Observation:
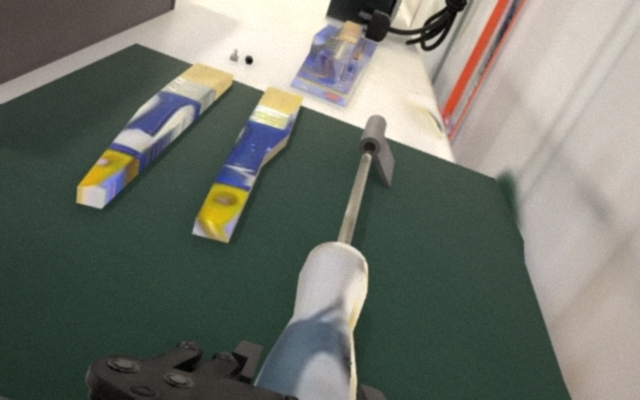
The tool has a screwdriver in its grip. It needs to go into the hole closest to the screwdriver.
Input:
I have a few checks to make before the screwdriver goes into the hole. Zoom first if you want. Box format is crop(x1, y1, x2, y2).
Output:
crop(310, 100, 410, 200)
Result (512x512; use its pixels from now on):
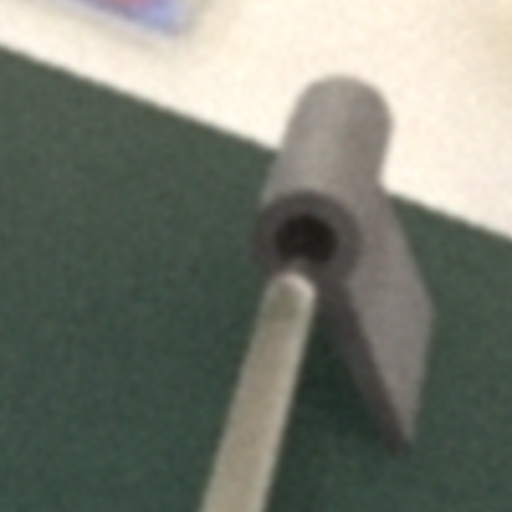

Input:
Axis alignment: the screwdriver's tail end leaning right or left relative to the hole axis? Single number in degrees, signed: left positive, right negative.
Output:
-1

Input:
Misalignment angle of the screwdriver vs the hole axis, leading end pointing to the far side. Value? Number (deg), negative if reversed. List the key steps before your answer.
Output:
Leading end at (299, 263)
50 mm back along its center line: (253, 455)
If it were straight, that would be at (245, 445)
The difference has a component of 7.4 px to the far side
At about 8.25 px/mm, that's 7.4 / 8.25 = 0.9 mm
Its tail end leans asin(0.9 / 50) = 1° that way, so its leading end points to the near side
Final answer: -1

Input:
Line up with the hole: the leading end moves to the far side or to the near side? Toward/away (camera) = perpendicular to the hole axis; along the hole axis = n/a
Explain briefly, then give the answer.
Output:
Leading end at (299, 263), hole at (306, 242)
Gap along the axis ≈ 3.1 mm
Pushed straight in, it lands at (302, 253)
Its miss has a component of 11.8 px to the far side
Scale that way ≈ 7.39 px/mm
Offset = 11.8 / 7.39 = 1.6 mm
Final answer: near side
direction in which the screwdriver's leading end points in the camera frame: [0.19, -0.50, 0.85]
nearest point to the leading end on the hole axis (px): (303, 252)
